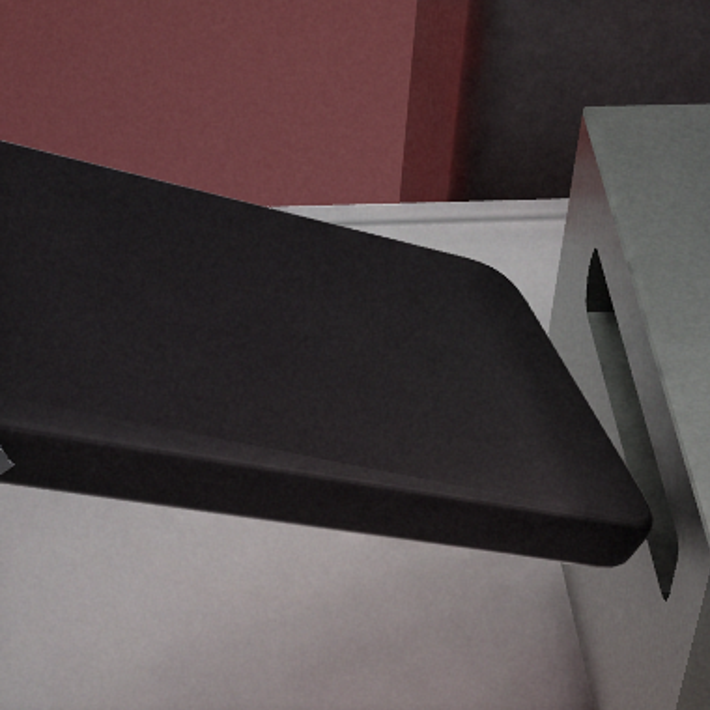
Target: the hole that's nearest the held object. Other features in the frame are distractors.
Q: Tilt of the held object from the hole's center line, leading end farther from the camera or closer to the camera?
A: farther

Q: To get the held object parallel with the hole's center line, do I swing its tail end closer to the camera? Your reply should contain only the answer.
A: no

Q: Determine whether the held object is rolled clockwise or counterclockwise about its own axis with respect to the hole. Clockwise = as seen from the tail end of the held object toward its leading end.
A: counterclockwise

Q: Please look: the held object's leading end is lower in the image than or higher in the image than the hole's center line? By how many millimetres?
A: 0.8 mm higher

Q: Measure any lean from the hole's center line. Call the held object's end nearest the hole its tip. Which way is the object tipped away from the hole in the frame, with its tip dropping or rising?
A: dropping

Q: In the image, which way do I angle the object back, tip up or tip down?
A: Tip up

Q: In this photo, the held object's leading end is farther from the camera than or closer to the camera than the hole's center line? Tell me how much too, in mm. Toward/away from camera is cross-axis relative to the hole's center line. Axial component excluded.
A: 0.1 mm closer

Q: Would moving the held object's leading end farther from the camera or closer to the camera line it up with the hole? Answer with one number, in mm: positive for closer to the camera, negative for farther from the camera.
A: -0.1

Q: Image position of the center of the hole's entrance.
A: (628, 414)

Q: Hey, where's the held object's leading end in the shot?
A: (571, 413)

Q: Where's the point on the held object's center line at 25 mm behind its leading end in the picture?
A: (471, 393)

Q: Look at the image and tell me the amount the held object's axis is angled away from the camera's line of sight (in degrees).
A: 47

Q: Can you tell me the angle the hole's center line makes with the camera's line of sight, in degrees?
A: 76

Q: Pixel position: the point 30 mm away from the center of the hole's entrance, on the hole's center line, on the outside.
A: (471, 421)

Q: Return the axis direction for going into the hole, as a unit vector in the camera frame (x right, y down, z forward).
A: [0.98, -0.04, 0.17]

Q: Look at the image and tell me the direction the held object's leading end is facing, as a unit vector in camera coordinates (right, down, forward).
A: [0.75, 0.16, 0.64]

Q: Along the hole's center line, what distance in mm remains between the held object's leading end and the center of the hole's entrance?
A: 10.8 mm

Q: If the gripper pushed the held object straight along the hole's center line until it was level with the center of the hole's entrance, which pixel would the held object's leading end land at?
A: (627, 410)

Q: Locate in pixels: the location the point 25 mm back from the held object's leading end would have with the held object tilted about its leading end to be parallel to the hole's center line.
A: (439, 419)

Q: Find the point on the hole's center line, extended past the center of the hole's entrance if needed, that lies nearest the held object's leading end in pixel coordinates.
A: (571, 417)
